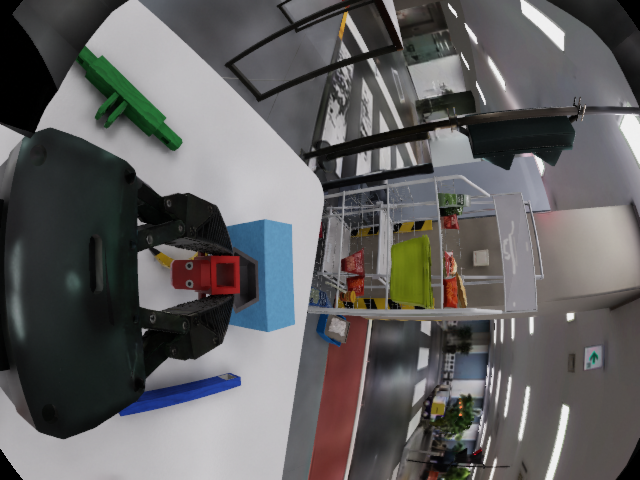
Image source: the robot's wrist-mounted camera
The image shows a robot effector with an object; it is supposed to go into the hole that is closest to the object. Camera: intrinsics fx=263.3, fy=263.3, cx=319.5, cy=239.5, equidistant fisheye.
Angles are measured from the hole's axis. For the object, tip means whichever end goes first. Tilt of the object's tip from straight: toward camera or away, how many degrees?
Toward, 10°
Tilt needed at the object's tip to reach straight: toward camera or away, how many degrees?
Away, 10°
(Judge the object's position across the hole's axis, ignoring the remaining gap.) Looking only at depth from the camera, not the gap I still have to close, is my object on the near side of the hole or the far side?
It's on the near side.
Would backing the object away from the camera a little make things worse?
No
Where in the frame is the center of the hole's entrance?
(242, 280)
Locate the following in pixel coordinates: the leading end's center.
(229, 274)
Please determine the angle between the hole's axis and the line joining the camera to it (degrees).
48
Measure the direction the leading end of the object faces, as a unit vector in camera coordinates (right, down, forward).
[0.66, 0.06, 0.75]
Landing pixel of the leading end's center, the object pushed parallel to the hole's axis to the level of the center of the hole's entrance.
(250, 274)
